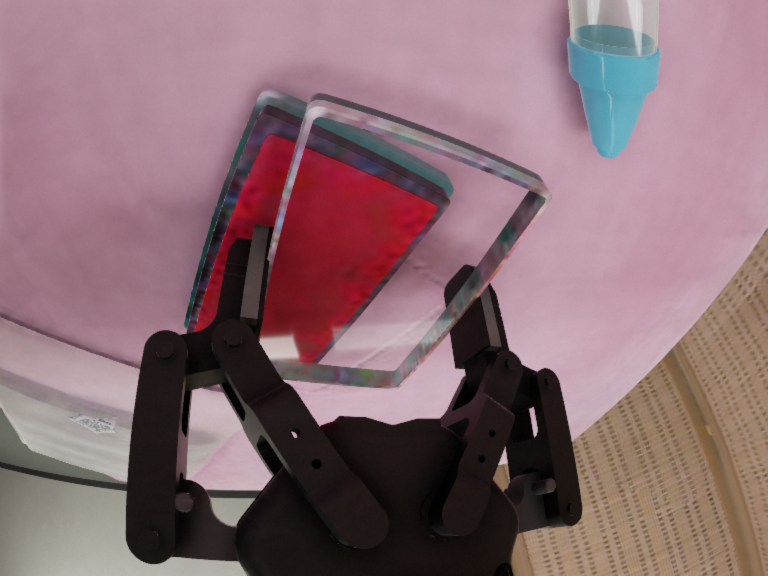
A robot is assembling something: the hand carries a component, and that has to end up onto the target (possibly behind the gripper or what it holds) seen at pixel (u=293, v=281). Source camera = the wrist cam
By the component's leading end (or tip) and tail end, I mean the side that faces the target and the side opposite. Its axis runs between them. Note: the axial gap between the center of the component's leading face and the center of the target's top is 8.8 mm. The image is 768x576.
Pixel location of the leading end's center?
(370, 282)

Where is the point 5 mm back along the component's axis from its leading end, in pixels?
(371, 292)

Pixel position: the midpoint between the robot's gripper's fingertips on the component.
(369, 254)

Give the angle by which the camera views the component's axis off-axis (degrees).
48 deg

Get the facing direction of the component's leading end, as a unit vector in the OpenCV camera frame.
[-0.11, -0.75, 0.65]

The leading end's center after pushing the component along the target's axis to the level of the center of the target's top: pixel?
(367, 265)

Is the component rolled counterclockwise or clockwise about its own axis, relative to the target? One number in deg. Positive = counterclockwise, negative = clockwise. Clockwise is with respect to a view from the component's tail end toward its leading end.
10

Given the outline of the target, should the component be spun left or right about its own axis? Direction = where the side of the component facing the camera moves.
Right

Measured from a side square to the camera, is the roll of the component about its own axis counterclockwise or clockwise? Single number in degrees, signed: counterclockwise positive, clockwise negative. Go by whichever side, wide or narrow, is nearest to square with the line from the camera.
-24

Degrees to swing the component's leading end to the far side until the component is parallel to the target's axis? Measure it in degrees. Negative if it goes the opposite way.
0

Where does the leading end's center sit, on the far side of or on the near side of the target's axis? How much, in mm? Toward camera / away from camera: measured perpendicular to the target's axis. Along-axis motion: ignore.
Near side, 7.5 mm

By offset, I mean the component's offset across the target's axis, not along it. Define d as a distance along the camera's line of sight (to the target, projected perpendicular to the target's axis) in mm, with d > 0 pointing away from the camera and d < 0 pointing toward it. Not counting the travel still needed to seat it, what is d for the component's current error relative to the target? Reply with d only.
-7.5
